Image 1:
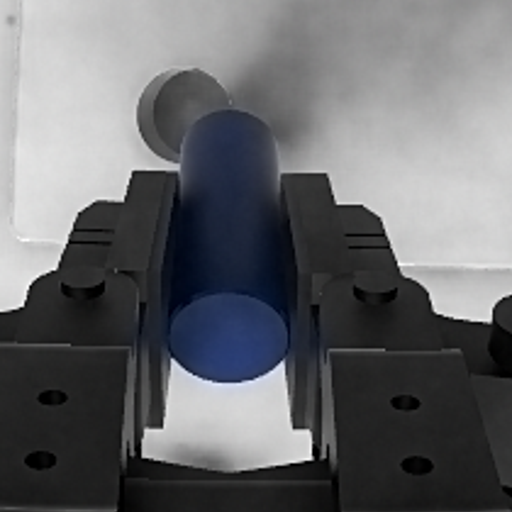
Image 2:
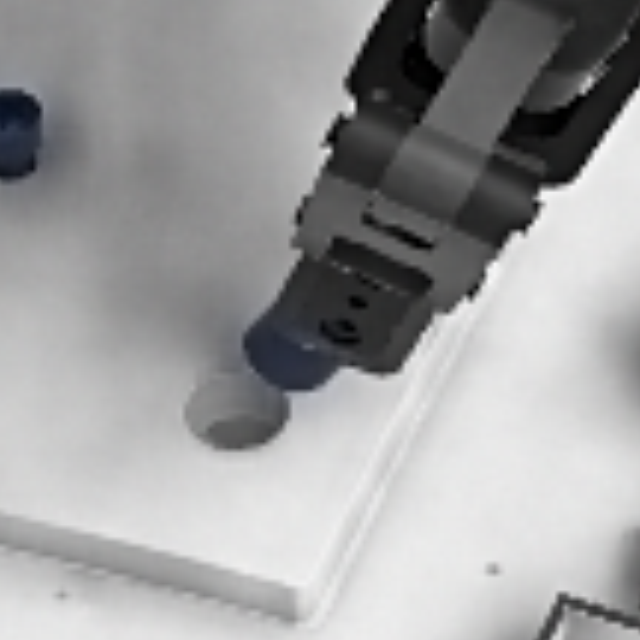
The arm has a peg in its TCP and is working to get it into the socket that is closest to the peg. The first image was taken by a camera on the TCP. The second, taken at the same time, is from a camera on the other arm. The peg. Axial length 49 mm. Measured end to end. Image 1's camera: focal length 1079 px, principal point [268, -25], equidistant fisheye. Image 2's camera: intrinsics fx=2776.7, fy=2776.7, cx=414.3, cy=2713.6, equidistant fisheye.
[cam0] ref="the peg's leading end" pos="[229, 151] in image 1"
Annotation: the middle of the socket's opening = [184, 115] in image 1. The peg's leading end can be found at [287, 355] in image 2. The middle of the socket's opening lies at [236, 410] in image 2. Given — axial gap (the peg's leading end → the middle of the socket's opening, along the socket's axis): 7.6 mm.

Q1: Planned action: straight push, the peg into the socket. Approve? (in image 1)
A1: No. Tilt the peg's tail end 7 degrees left and 26 degrees toward the top of the picture, pivoting on its leading end. Shift the peg 9.0 mm left and 5.7 mm toward the top of the picture. Then push it straight in.
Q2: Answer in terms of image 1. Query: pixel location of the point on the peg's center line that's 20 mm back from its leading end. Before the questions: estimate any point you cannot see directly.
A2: [229, 217]
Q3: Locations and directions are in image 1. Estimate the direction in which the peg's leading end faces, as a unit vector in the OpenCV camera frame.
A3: [-0.03, -0.35, 0.94]
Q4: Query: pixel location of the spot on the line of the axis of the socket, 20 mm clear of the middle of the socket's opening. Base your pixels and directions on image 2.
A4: [232, 344]
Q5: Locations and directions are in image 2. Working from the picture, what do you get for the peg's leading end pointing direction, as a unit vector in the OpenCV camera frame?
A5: [-0.48, -0.21, 0.85]
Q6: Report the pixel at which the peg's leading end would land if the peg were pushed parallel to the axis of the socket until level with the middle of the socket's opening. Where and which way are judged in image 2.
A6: [288, 380]
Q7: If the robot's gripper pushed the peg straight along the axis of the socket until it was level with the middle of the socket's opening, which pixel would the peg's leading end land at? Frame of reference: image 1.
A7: [235, 148]
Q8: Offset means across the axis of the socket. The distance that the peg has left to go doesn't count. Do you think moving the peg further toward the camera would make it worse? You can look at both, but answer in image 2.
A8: No
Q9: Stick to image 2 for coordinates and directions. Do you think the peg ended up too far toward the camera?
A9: No
